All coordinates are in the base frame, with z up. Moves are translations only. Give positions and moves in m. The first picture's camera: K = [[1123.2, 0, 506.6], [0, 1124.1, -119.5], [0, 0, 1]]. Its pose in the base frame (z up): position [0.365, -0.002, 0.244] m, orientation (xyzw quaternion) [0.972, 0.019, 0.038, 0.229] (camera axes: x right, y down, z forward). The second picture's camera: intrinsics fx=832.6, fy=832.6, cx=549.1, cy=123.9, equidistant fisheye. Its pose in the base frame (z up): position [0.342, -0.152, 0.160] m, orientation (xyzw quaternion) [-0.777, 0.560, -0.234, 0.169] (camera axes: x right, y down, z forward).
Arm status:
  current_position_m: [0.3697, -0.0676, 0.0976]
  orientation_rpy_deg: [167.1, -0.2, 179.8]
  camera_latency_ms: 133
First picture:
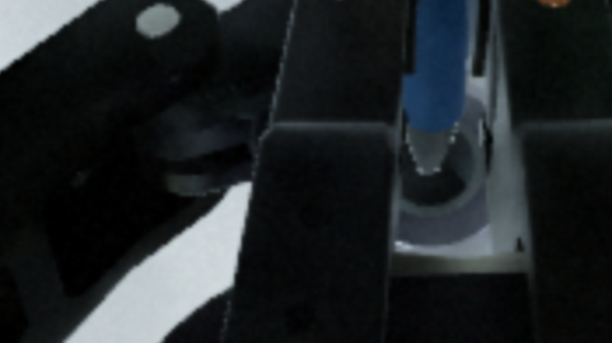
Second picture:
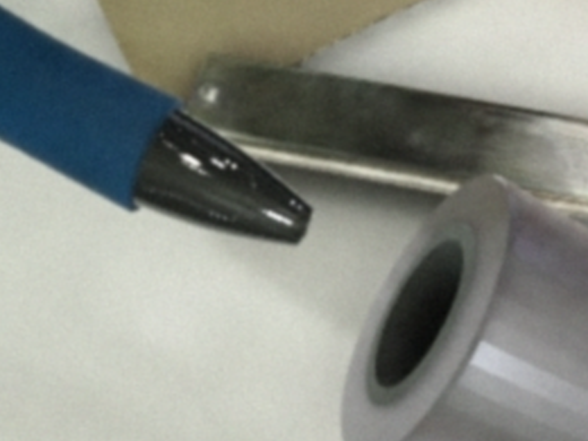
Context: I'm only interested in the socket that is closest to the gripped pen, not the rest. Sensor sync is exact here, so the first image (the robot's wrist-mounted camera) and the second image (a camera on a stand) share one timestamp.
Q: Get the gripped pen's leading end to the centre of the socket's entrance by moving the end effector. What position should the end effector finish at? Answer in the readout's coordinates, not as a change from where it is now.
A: [0.3702, -0.0785, 0.0840]
